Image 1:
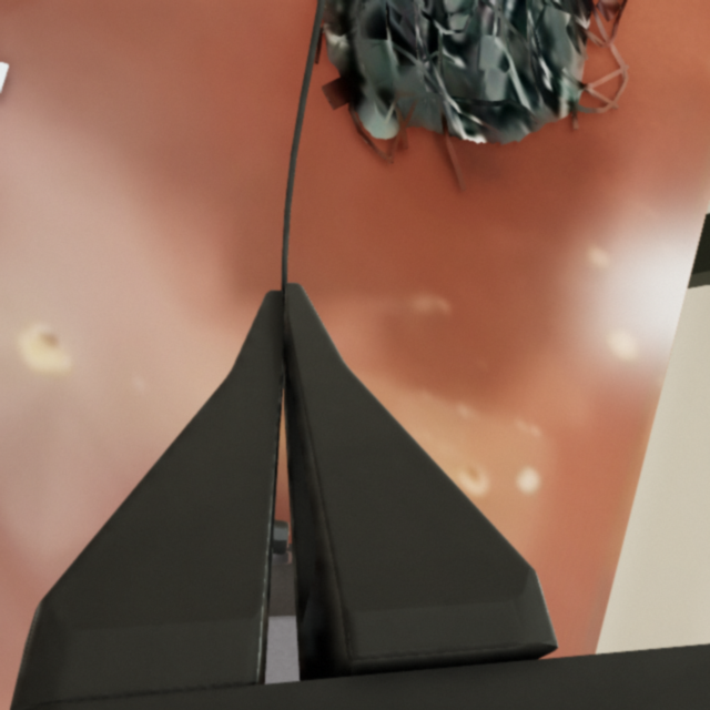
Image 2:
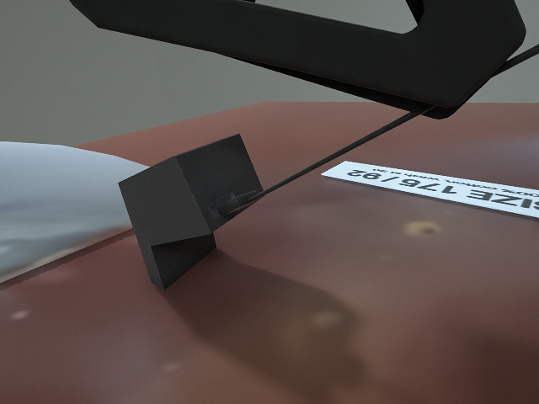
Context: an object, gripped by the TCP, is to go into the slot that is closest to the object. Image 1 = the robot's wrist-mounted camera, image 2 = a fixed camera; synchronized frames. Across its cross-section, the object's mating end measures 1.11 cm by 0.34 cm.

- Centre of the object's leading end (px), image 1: (268, 549)
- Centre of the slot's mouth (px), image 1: (266, 557)
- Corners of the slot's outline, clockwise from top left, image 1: (245, 552), (288, 551), (288, 563), (244, 564)
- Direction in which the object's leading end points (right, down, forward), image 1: [-0.14, 0.86, 0.49]
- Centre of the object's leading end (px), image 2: (227, 208)
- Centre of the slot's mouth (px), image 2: (223, 204)
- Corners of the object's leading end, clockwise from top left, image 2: (214, 208), (236, 200), (240, 208), (218, 217)
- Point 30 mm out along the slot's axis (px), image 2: (296, 184)
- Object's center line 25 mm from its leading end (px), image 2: (279, 181)
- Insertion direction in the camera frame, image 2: [-0.78, 0.20, 0.60]
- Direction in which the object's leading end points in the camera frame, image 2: [-0.67, 0.33, 0.66]
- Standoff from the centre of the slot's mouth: 1.5 mm
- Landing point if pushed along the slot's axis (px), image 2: (224, 209)
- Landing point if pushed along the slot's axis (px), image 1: (268, 553)

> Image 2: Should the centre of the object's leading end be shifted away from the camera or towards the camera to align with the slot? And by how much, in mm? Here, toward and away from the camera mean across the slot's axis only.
0.1 mm towards

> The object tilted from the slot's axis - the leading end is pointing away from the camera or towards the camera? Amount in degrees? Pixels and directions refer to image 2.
5° away

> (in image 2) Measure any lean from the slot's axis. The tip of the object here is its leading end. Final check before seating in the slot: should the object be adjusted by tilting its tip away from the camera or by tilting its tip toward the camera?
It should be adjusted by tilting its tip 5° toward the camera.

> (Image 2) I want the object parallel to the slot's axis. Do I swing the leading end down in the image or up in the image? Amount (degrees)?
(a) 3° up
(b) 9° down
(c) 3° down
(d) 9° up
d

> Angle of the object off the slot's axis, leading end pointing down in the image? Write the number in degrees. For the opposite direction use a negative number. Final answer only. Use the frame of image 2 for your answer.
9

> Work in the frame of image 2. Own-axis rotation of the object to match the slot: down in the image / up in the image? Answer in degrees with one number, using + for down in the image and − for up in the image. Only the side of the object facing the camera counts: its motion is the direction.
9

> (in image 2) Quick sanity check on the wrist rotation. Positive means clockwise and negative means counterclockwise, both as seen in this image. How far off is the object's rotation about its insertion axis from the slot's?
9°
